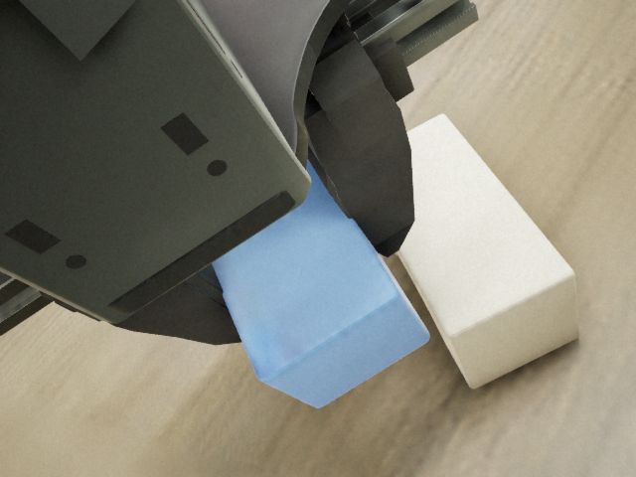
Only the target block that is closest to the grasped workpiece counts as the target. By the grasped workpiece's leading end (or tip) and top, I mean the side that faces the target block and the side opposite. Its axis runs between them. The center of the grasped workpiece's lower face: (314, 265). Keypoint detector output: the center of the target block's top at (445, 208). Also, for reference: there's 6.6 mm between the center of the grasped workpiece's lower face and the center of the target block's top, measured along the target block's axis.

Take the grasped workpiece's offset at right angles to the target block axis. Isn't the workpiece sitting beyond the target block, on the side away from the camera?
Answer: No
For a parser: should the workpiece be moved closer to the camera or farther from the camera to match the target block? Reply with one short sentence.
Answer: It should be moved farther from the camera.
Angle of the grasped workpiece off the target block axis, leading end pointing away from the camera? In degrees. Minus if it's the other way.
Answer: 10
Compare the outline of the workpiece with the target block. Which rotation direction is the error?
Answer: Counterclockwise
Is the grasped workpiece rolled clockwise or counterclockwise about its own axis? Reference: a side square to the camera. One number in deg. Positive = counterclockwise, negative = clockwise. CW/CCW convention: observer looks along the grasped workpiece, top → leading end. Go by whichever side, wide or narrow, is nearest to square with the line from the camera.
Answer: -13
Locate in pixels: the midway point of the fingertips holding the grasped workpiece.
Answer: (302, 252)
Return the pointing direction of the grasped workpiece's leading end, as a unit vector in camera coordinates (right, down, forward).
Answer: [0.36, 0.41, 0.84]
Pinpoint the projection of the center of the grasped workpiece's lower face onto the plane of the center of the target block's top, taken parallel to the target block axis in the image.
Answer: (324, 280)
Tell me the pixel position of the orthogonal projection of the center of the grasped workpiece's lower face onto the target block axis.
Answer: (439, 191)
